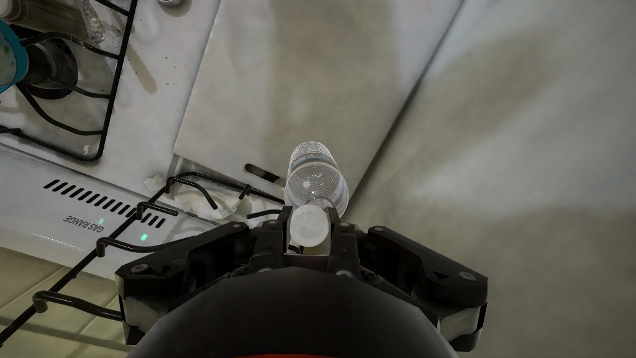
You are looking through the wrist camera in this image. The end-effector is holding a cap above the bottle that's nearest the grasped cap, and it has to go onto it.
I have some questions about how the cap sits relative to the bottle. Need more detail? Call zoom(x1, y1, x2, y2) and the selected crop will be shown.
zoom(270, 140, 380, 250)
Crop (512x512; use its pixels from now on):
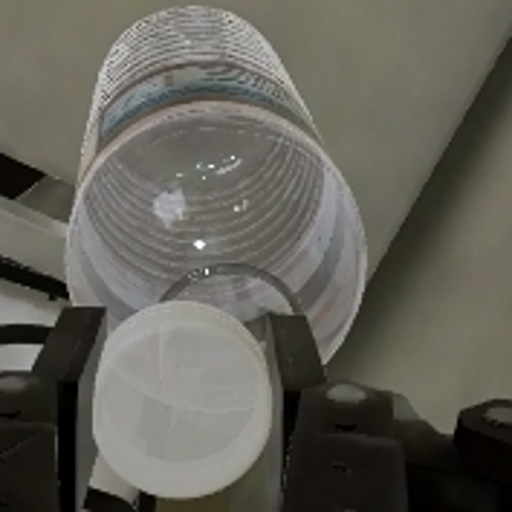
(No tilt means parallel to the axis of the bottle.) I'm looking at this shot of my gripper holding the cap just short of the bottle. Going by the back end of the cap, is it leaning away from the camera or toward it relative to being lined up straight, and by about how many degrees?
Toward the camera, 12.0°
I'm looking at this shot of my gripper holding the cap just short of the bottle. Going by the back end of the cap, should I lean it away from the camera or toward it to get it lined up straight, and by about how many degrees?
Away from the camera, 12.0°
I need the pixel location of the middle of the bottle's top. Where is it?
[229, 338]
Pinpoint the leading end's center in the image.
[180, 387]
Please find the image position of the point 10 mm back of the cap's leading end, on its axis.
[181, 407]
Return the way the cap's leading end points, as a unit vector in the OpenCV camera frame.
[-0.05, -0.11, 0.99]
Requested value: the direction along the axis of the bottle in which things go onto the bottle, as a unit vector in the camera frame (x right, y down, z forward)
[-0.07, -0.31, 0.95]
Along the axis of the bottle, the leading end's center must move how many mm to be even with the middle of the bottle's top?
16.7 mm
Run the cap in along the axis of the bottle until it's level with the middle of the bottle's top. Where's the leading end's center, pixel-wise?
[178, 340]
